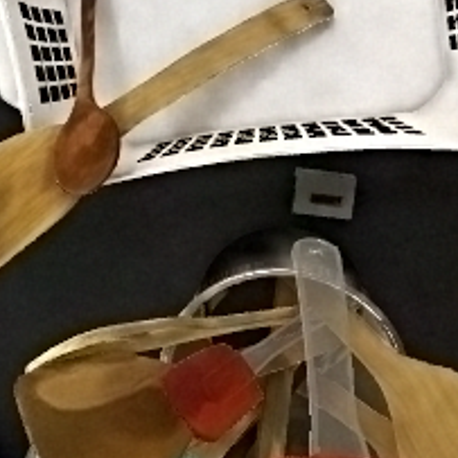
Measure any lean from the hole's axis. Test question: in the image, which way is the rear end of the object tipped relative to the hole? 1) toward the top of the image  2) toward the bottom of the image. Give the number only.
2
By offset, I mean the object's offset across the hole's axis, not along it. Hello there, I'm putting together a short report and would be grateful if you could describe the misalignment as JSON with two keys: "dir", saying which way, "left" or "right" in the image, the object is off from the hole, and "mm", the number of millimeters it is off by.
{"dir": "left", "mm": 16.3}
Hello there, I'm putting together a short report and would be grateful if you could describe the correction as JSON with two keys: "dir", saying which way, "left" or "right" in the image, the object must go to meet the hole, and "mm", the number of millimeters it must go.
{"dir": "right", "mm": 16.3}
